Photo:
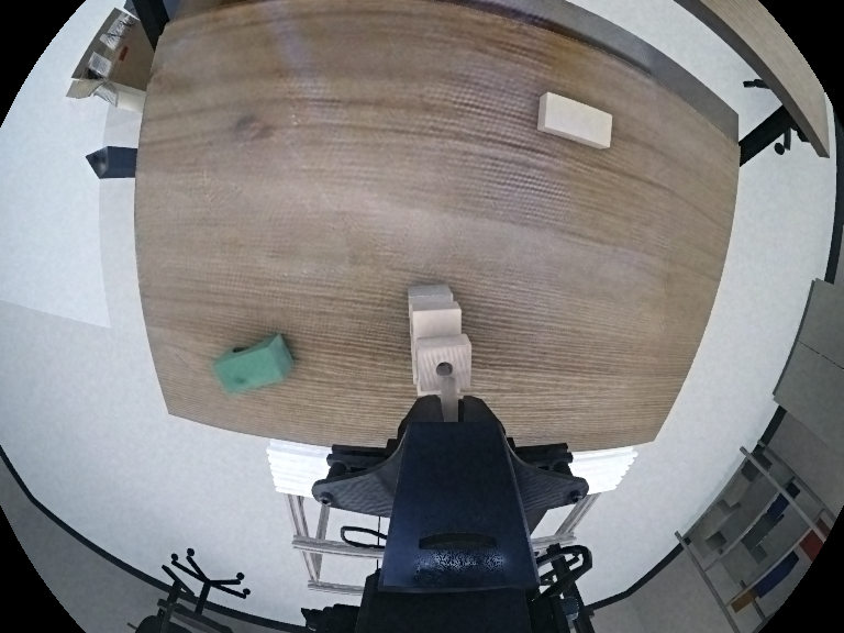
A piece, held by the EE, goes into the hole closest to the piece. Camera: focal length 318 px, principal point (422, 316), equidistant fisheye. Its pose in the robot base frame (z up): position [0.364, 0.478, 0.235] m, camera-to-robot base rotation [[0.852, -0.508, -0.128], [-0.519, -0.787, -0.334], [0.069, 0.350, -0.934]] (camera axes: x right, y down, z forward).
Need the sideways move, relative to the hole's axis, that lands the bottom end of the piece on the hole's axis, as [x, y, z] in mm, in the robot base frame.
[2.1, 8.5, 0.0]

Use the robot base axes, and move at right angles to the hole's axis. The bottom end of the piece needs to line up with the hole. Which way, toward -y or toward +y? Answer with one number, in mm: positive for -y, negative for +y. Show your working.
Move to the right ≈ -0.5 mm, along [0.96, -0.29, 0.00]
Move further from the camera ≈ -8.8 mm, along [-0.29, -0.96, 0.00]
y: -0.5 × -0.29 + -8.8 × -0.96 = 8.6 mm
Final answer: -8.6

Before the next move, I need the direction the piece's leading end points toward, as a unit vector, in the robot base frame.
[0.11, -0.05, -0.99]

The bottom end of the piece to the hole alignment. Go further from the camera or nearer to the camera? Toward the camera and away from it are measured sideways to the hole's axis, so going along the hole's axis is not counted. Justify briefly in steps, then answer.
Leading end at (448, 382), hole at (444, 369)
Gap along the axis ≈ 1.2 mm
Pushed straight in, it lands at (448, 381)
Its miss has a component of 12.6 px further from the camera
Scale that way ≈ 1.44 px/mm
Offset = 12.6 / 1.44 = 8.8 mm
Final answer: Nearer

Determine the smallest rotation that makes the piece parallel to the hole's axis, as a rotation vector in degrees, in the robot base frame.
[3, 7, 0]

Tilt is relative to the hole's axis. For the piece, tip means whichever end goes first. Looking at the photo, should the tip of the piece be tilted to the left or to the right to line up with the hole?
To the left.

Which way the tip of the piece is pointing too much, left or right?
It points too much to the right.
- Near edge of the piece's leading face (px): (447, 376)
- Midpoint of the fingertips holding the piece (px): (449, 412)
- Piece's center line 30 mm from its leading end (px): (449, 414)
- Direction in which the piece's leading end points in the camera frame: [0.06, -0.36, 0.93]
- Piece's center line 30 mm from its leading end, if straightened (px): (457, 414)
